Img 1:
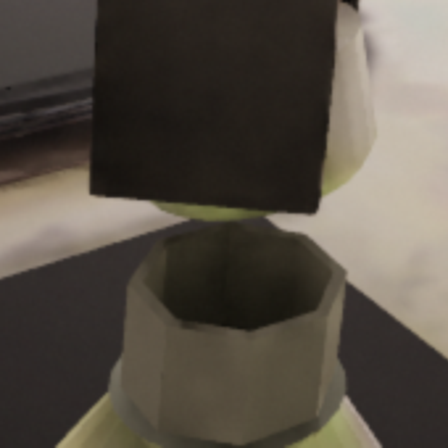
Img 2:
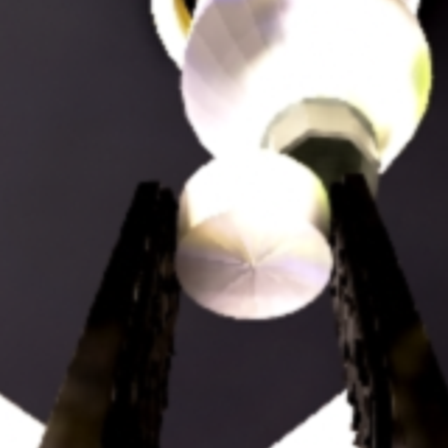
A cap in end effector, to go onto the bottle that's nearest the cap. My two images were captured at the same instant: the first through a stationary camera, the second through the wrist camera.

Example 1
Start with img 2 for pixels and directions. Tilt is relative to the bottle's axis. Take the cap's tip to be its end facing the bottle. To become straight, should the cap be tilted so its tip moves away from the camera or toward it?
It should be tilted so its tip moves away from the camera.
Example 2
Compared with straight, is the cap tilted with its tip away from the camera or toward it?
It's tilted with its tip toward the camera.
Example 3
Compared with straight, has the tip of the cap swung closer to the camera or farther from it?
closer
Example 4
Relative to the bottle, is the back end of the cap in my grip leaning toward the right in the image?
No
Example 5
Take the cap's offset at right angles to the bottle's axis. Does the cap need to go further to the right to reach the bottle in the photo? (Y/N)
Y
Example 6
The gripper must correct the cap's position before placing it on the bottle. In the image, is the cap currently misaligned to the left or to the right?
To the left
